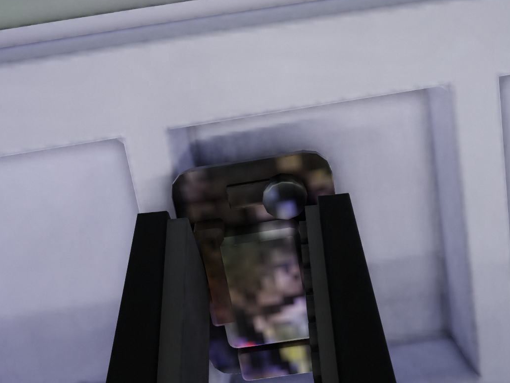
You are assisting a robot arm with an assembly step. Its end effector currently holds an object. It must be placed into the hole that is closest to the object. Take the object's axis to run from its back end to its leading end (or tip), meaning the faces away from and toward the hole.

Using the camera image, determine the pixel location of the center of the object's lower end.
(267, 266)
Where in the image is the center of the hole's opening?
(330, 259)
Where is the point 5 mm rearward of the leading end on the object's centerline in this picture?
(267, 281)
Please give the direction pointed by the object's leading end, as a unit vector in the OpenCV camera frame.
[0.01, -0.33, 0.94]
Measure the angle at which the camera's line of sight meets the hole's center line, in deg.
26 degrees
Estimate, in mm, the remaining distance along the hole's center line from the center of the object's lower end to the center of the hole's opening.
2.4 mm
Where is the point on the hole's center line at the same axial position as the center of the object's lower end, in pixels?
(331, 266)
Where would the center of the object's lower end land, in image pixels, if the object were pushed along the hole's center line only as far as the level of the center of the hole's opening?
(266, 260)
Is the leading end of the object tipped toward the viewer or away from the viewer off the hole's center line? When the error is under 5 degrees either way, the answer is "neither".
neither
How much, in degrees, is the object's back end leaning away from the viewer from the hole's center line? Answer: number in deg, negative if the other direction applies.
3
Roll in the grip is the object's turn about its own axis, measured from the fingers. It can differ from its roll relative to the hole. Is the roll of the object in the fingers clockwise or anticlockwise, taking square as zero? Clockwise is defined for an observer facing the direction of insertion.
anticlockwise
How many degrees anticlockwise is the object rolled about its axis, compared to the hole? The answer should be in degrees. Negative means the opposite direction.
0
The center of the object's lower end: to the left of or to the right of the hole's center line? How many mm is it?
left, 10.9 mm
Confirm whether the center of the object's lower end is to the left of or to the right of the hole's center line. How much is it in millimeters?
left, 10.9 mm
